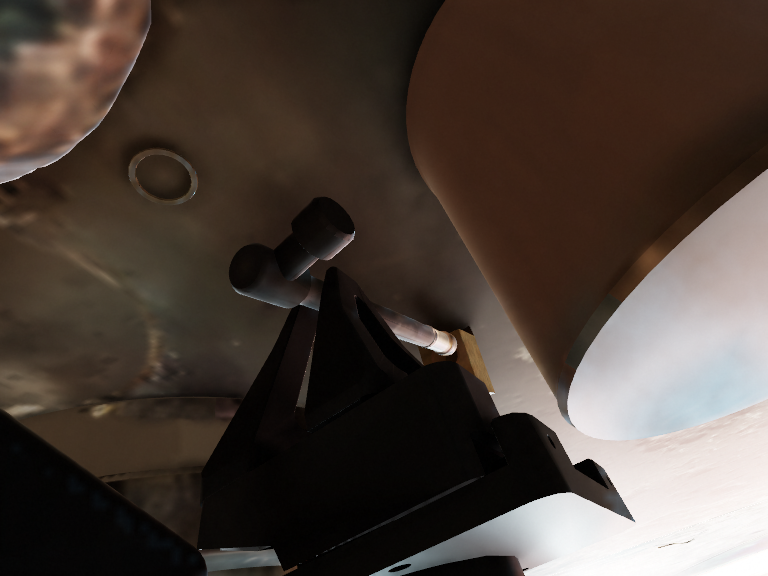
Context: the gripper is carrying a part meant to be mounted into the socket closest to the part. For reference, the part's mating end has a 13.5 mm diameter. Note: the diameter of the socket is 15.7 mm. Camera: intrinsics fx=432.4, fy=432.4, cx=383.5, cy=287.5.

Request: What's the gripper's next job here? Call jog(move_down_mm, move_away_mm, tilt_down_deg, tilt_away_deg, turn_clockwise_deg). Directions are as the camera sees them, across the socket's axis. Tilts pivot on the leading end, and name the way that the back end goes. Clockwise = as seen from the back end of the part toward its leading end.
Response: jog(6.7, 3.4, 1, 0, 0)

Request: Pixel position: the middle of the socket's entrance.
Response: (445, 356)

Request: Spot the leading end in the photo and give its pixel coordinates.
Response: (447, 344)

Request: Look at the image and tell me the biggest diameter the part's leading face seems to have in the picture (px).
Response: 22

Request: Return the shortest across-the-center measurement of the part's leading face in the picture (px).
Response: 21

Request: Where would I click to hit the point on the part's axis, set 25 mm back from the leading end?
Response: (429, 338)

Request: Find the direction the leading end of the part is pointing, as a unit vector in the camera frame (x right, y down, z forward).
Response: [0.50, 0.26, 0.83]

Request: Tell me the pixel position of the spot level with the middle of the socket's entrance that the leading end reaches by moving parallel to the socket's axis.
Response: (453, 347)
